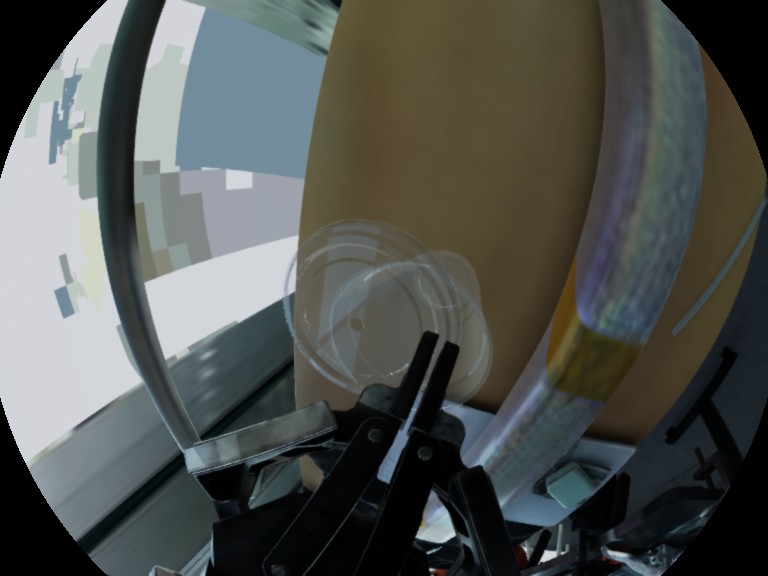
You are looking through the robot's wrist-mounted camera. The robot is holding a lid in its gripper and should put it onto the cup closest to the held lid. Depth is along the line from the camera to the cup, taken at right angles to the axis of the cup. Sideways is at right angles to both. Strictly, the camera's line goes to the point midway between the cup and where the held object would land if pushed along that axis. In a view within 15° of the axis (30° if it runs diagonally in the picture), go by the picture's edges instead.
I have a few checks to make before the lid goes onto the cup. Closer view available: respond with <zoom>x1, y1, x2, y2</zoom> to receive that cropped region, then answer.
<zoom>250, 130, 690, 570</zoom>
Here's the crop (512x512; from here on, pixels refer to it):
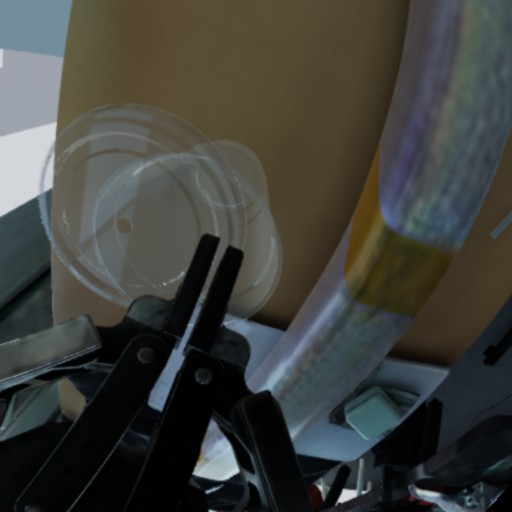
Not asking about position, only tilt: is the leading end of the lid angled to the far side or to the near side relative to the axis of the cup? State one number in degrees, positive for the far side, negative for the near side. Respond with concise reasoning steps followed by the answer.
Leading end at (132, 217)
10 mm back along its center line: (121, 228)
If it were straight, that would be at (120, 228)
The difference has a component of 0.5 px to the near side
At about 1.92 px/mm, that's 0.5 / 1.92 = 0.3 mm
Its rear end leans asin(0.3 / 10) = 2° that way, so its leading end points to the far side
=> 2
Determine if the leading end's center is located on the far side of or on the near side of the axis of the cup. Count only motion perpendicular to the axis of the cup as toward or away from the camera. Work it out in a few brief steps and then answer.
Leading end at (132, 217), cup at (177, 255)
Gap along the axis ≈ 5.1 mm
Pushed straight on, it lands at (137, 213)
Its miss has a component of 6.8 px to the near side
Scale that way ≈ 1.83 px/mm
Offset = 6.8 / 1.83 = 3.7 mm
=> near side
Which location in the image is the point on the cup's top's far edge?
(130, 303)
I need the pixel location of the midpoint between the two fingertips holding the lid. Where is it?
(220, 254)
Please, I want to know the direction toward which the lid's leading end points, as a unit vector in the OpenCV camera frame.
[0.36, -0.33, 0.87]
